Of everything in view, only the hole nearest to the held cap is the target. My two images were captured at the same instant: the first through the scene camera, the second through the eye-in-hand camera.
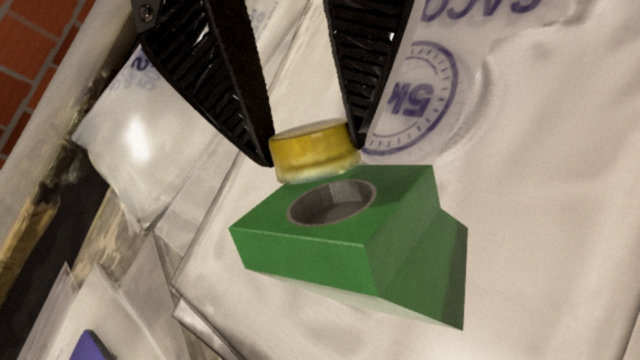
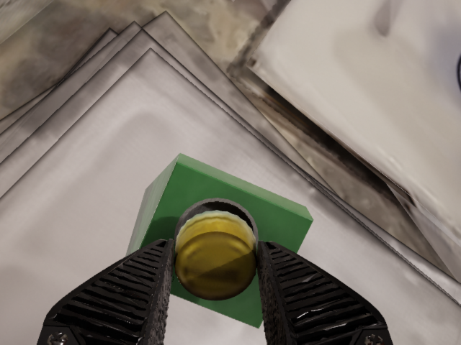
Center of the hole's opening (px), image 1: [330, 201]
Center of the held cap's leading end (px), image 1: [319, 169]
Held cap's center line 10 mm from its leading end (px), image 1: [312, 139]
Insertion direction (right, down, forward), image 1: [0.27, 0.88, 0.38]
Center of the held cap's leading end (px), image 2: [215, 246]
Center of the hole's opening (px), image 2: [216, 238]
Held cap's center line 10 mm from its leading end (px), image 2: [215, 261]
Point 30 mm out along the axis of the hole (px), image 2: [216, 270]
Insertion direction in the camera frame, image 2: [-0.02, -0.22, 0.97]
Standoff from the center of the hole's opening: 13 mm
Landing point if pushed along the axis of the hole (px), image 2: [216, 233]
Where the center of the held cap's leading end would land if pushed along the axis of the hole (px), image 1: [330, 203]
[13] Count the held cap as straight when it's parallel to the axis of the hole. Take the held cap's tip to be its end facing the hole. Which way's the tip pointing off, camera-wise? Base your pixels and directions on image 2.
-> Toward the camera.
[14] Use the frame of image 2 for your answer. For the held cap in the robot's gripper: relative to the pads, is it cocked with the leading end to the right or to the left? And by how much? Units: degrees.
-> Right, 1°
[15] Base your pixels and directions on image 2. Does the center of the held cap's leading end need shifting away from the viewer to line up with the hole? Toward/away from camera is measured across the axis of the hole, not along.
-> Yes
